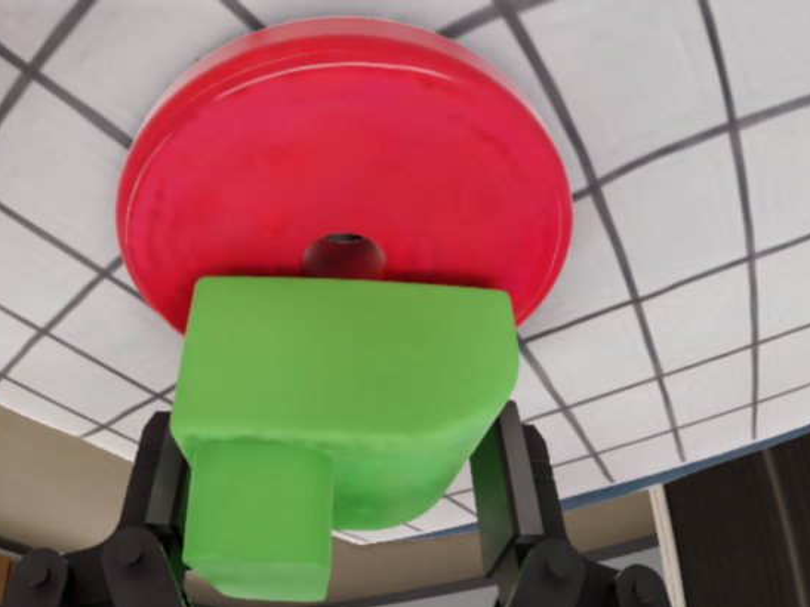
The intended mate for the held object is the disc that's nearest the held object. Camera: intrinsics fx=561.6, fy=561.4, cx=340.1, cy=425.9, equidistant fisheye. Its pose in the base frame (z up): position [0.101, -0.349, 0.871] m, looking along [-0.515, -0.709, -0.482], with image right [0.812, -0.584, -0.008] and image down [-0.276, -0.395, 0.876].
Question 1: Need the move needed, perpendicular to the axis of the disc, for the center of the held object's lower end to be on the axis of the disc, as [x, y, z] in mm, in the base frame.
[16.8, 25.1, 0.0]
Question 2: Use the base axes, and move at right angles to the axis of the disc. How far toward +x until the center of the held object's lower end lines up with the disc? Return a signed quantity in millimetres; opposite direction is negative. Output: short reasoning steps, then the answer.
Move to the right ≈ -0.9 mm, along [0.81, -0.58, 0.00]
Move further from the camera ≈ -30.2 mm, along [-0.58, -0.81, 0.00]
x: -0.9 × 0.81 + -30.2 × -0.58 = 16.8 mm
=> 16.8
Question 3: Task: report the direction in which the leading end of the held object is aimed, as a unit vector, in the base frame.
[0.05, 0.05, -1.00]
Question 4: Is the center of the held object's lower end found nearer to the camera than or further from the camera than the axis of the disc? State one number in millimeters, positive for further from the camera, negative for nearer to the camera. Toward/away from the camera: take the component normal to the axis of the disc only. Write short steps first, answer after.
Leading end at [346, 362], disc at [343, 265]
Gap along the axis ≈ 3.4 mm
Pushed straight on, it lands at [346, 351]
Its miss has a component of 85.2 px further from the camera
Scale that way ≈ 2.82 px/mm
Offset = 85.2 / 2.82 = 30.2 mm
=> 30.2
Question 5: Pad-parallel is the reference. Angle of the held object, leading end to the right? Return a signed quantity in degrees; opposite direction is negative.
0
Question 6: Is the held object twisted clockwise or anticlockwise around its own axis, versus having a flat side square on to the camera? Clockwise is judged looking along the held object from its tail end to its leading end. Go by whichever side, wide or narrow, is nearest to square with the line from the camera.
clockwise
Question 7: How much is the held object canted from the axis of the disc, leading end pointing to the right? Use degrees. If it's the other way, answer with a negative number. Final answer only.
1
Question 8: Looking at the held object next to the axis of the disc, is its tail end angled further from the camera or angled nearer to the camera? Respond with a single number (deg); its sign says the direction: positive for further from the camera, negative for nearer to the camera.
4
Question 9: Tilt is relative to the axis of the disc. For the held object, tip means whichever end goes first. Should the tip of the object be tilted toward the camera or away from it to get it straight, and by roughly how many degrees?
Away from the camera, 4°
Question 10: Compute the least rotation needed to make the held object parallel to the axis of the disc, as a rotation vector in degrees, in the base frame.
[-3, 3, 0]
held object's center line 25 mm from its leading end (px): [345, 457]
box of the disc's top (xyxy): [116, 53, 570, 388]
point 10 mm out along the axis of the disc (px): [343, 301]
